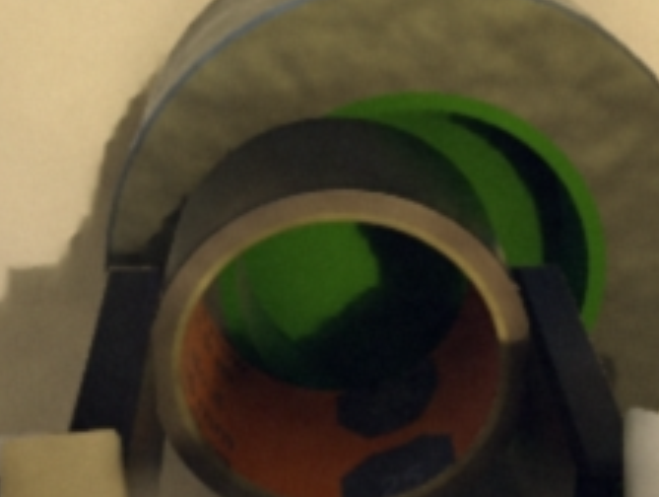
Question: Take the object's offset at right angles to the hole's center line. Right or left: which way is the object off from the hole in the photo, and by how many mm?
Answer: Left, 11 mm
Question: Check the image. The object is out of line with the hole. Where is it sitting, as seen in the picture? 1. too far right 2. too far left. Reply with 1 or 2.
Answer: 2
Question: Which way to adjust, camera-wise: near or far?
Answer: Far.
